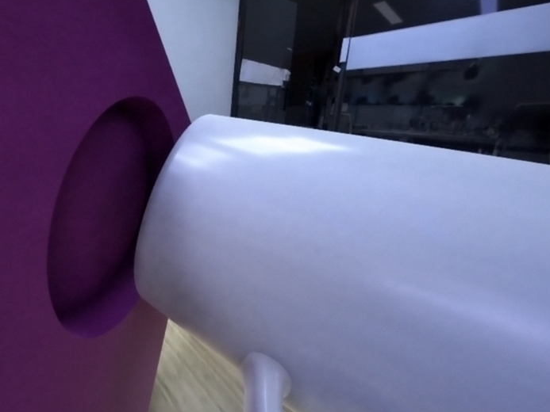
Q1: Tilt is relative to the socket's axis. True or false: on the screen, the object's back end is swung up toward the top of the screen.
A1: False

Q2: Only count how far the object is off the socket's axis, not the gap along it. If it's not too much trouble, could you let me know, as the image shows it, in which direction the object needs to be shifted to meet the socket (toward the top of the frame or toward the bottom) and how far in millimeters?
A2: Toward the bottom of the frame, 5 mm

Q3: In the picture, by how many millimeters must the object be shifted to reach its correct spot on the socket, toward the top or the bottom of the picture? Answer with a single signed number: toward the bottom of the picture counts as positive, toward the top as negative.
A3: +5 mm

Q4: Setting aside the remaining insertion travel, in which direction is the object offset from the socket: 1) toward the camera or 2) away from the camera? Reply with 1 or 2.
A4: 2
